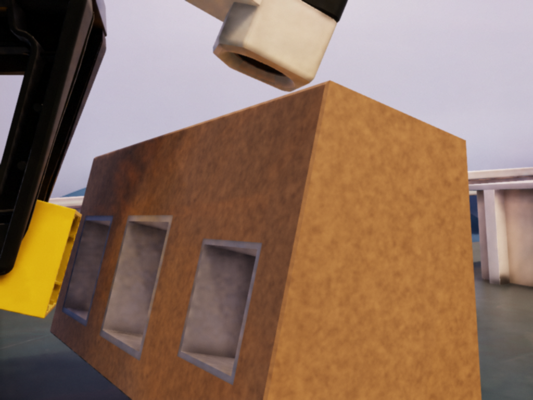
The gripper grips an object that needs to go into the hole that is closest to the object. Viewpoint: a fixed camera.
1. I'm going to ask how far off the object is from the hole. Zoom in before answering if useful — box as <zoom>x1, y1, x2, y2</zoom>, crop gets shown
<zoom>0, 150, 250, 400</zoom>
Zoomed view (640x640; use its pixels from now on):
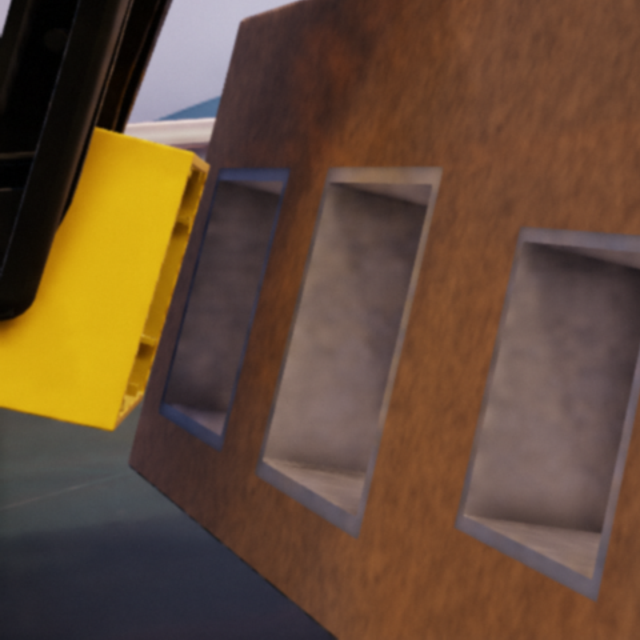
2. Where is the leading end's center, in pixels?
[166, 286]
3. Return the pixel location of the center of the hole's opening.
[341, 332]
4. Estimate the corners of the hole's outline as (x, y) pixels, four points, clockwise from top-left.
[329, 182], [432, 184], [356, 517], [262, 461]
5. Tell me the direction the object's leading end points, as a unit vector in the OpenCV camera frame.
[0.94, 0.27, 0.22]
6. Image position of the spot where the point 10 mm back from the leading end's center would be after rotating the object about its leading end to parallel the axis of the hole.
[81, 269]
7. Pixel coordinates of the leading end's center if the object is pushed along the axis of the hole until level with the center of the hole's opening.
[317, 315]
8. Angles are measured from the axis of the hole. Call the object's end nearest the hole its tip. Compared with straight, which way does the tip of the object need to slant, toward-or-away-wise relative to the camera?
Away from the camera
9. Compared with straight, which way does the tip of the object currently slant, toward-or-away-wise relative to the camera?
Toward the camera
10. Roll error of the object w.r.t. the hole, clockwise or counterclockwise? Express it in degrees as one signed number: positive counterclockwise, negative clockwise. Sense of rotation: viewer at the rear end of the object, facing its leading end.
-2
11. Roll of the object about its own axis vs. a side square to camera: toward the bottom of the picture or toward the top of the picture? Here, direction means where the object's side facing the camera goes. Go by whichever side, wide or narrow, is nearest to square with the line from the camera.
Down
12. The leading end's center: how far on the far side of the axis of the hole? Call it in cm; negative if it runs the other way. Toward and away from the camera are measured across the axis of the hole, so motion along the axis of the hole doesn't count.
1.05
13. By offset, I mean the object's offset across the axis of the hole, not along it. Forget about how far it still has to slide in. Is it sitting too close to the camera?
No
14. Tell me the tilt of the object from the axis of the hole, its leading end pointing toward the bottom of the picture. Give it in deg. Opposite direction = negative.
3
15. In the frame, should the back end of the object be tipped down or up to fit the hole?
down
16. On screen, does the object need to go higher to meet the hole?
No
